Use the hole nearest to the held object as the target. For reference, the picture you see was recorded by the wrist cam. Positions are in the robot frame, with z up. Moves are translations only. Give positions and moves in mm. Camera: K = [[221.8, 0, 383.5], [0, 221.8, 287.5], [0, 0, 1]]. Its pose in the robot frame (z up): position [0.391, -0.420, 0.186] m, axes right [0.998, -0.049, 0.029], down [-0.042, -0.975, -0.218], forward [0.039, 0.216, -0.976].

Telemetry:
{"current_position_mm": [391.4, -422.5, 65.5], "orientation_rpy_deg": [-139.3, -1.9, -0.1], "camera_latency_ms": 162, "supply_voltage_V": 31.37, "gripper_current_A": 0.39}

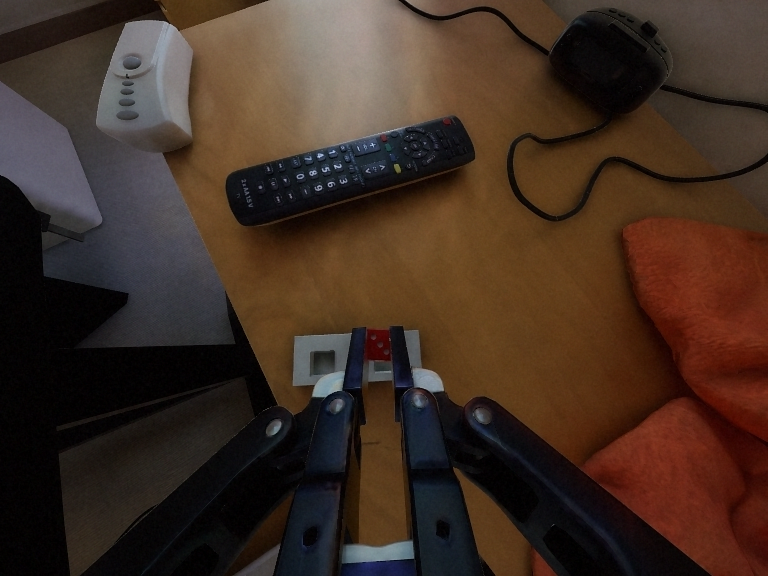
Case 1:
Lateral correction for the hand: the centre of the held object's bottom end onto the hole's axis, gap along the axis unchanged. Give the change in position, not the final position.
[3.4, -10.4, 0.0]
